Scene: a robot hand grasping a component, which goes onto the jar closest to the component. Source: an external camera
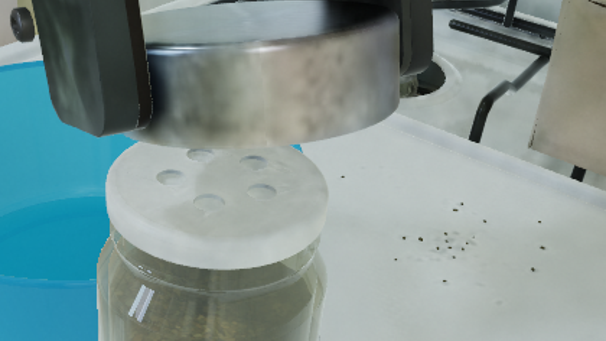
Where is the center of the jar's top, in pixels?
(219, 176)
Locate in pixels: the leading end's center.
(256, 109)
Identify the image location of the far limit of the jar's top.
(224, 124)
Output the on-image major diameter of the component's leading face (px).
288
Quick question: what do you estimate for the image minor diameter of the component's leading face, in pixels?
70
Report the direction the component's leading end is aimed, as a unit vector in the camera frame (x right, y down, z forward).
[0.05, 0.94, 0.34]
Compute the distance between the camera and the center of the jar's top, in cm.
14.4 cm
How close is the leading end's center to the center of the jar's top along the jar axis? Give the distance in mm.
17.1 mm
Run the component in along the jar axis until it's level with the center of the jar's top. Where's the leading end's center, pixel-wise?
(248, 201)
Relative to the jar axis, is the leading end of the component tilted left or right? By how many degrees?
9 deg right
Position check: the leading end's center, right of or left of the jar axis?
right
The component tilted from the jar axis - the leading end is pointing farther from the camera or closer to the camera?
closer
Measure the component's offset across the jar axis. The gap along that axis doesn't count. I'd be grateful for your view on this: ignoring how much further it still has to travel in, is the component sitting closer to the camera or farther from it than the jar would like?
closer
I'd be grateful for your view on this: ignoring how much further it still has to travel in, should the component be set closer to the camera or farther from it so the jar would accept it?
farther
